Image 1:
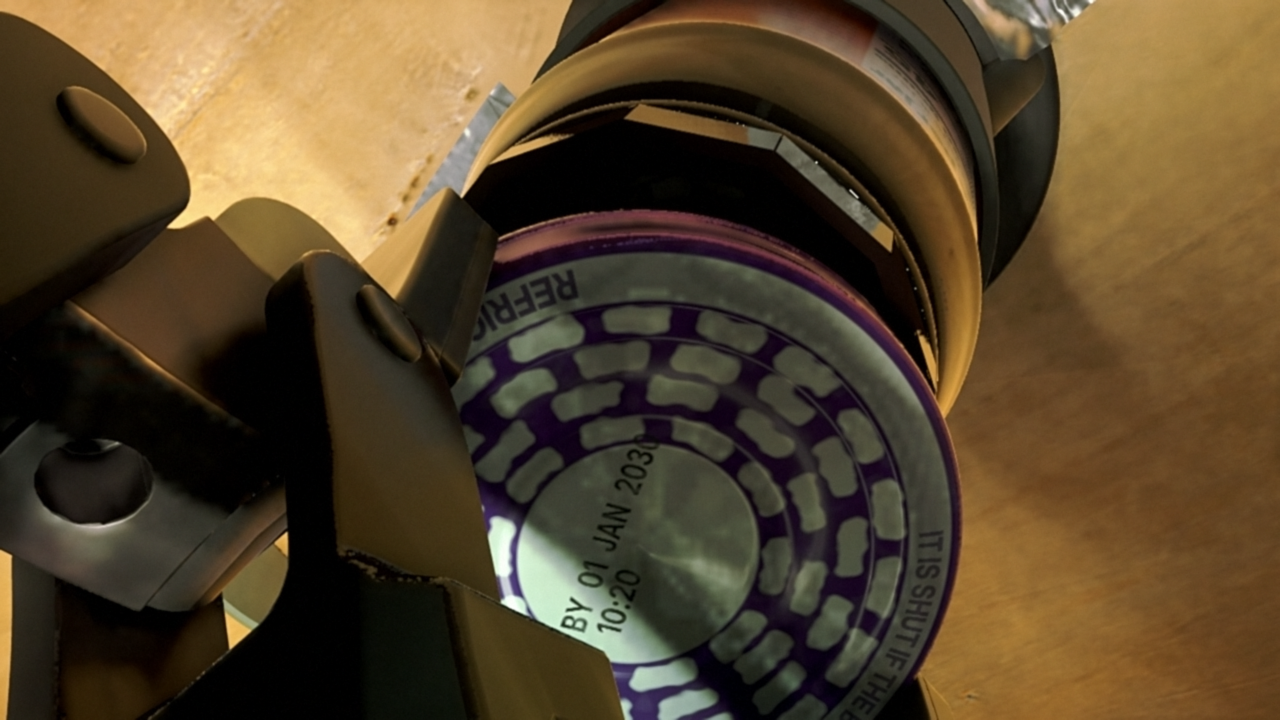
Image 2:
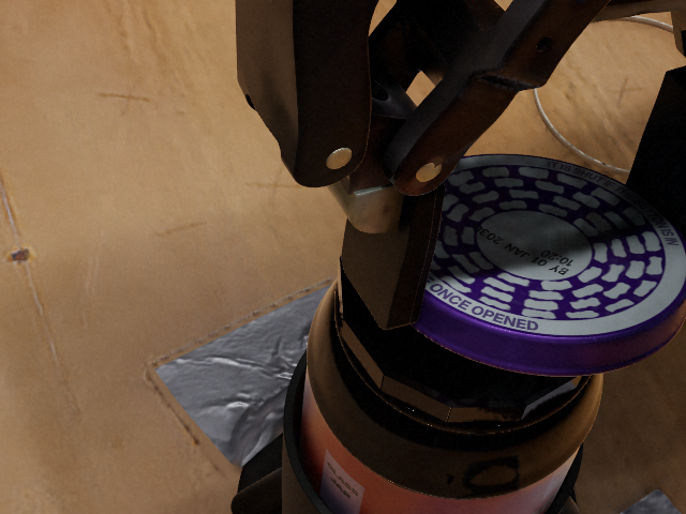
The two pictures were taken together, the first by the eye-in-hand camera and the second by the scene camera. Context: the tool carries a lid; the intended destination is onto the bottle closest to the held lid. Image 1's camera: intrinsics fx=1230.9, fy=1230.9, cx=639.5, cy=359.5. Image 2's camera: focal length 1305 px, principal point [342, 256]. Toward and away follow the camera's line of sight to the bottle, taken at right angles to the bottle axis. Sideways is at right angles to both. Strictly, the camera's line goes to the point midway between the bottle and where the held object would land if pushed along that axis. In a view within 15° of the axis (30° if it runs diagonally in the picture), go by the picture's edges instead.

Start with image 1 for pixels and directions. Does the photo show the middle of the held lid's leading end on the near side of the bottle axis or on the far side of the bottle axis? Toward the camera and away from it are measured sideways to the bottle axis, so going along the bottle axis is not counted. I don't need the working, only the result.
Far side

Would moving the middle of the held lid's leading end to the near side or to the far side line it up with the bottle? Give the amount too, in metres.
Near side, 0.009 m

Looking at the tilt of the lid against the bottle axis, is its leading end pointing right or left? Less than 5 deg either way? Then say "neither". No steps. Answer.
Left

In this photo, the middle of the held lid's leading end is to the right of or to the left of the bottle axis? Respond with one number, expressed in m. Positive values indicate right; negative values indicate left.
0.004

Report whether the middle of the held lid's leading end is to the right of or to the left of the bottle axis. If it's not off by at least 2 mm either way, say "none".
Right

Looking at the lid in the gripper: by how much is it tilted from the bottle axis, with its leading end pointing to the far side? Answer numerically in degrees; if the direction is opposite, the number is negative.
13

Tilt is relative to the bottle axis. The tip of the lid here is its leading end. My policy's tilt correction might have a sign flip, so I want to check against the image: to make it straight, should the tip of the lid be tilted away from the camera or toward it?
The tip should be tilted toward the camera.
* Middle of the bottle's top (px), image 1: [651, 392]
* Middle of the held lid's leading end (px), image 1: [631, 525]
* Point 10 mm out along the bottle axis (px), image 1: [631, 432]
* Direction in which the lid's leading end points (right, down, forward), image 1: [-0.12, -0.31, 0.94]
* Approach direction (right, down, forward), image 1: [0.22, -0.39, 0.90]
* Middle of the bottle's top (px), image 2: [473, 286]
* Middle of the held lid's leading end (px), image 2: [528, 270]
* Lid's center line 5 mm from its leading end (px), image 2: [532, 252]
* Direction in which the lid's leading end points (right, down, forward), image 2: [-0.08, 0.80, 0.60]
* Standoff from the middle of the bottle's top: 0.012 m
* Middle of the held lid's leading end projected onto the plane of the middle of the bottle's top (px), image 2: [518, 299]
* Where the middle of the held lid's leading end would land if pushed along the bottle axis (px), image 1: [654, 473]
